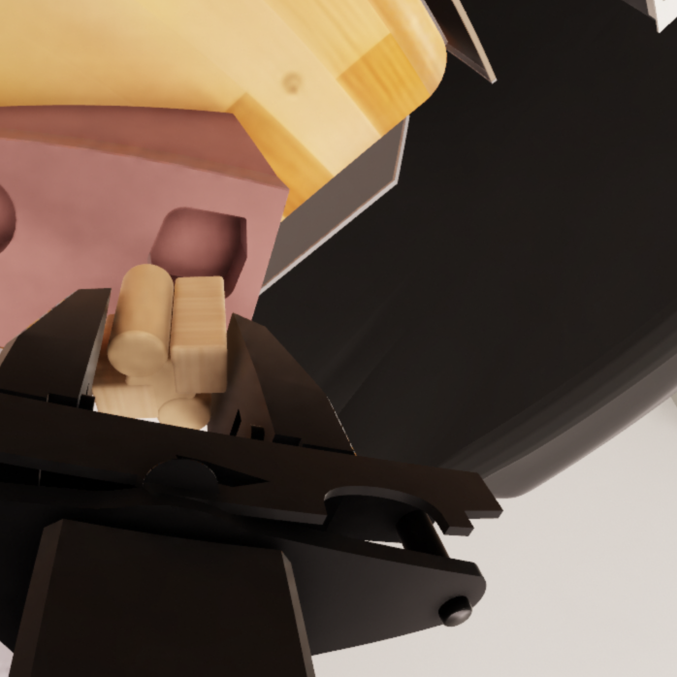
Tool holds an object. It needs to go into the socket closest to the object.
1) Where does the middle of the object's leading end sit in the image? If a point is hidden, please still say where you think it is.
(166, 312)
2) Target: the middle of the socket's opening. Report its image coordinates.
(198, 254)
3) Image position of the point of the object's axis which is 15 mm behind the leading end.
(162, 352)
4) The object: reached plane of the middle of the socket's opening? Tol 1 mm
no
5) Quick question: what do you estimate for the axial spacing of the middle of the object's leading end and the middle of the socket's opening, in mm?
33.6
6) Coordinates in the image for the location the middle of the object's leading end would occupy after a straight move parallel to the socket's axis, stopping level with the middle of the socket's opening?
(166, 263)
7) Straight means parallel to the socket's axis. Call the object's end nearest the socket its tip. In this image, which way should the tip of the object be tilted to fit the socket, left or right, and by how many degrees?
Left, 3.7 degrees
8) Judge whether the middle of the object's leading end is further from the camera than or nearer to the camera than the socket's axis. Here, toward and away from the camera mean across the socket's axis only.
further
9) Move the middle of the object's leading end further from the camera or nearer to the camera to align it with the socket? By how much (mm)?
2.3 mm nearer
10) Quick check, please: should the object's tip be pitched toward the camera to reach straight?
No
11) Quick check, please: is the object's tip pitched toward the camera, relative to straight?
Yes
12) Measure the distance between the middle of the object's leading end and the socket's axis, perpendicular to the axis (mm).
9.8
